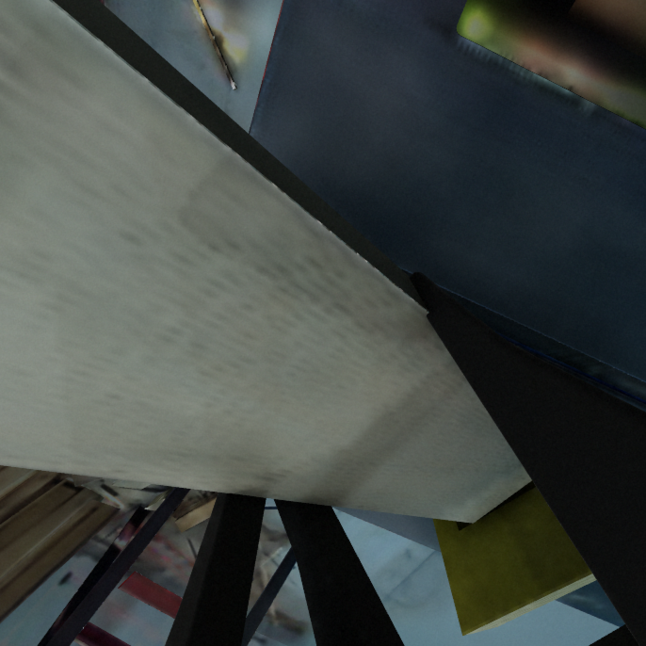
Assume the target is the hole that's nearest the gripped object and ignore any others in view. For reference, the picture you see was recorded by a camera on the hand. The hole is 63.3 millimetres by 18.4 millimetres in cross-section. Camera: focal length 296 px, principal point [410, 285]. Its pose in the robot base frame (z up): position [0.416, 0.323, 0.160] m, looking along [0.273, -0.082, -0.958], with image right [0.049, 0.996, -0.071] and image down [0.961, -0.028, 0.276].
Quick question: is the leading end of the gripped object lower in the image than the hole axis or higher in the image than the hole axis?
Higher

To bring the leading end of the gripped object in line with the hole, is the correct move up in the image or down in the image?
Down

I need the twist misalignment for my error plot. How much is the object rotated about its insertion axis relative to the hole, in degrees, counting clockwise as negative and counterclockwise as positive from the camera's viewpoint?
4.7°

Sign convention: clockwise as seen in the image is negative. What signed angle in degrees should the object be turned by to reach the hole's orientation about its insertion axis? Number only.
-4.7

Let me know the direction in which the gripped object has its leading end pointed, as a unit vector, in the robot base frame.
[0.70, 0.55, -0.46]

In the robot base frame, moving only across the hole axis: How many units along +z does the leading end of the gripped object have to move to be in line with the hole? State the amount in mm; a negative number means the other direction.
0.2

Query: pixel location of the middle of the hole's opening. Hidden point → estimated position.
[504, 476]

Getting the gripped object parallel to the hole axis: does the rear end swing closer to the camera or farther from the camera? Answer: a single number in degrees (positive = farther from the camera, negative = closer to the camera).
0.5

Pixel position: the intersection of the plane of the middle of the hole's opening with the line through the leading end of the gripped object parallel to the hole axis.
[521, 466]

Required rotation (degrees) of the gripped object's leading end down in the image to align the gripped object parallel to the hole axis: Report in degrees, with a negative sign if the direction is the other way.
0.9

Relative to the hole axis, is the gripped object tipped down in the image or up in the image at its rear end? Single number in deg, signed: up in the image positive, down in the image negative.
-0.9

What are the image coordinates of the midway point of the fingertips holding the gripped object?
[338, 360]

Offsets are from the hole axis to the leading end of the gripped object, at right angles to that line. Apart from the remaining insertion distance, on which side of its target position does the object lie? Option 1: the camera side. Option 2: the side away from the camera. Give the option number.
1

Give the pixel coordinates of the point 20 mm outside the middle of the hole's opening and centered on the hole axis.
[484, 468]

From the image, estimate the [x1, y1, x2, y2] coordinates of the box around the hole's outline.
[445, 422, 577, 531]

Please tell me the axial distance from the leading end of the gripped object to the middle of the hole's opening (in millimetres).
5.1 mm

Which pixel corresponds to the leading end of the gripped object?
[516, 464]

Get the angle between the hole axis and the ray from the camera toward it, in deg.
25.0°

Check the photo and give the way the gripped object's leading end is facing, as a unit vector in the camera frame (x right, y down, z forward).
[0.62, 0.53, 0.58]
